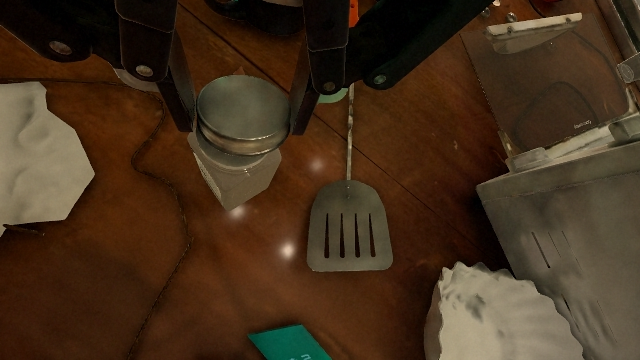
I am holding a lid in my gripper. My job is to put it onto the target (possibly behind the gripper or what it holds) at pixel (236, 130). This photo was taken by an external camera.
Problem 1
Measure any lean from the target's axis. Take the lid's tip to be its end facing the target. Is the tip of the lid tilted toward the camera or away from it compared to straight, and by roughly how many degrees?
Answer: Toward the camera, 18°
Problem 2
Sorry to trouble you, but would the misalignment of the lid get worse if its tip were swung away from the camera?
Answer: No
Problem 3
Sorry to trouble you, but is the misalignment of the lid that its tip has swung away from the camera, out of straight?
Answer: No
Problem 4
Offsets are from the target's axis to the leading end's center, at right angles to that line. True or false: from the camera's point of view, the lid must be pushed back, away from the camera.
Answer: False
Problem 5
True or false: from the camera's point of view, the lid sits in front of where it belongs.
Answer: False
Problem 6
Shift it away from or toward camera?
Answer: Toward
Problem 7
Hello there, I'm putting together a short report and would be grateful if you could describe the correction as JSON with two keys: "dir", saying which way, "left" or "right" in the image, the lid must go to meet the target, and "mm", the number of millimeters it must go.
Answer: {"dir": "left", "mm": 4.5}
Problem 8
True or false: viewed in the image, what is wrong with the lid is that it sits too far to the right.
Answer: True
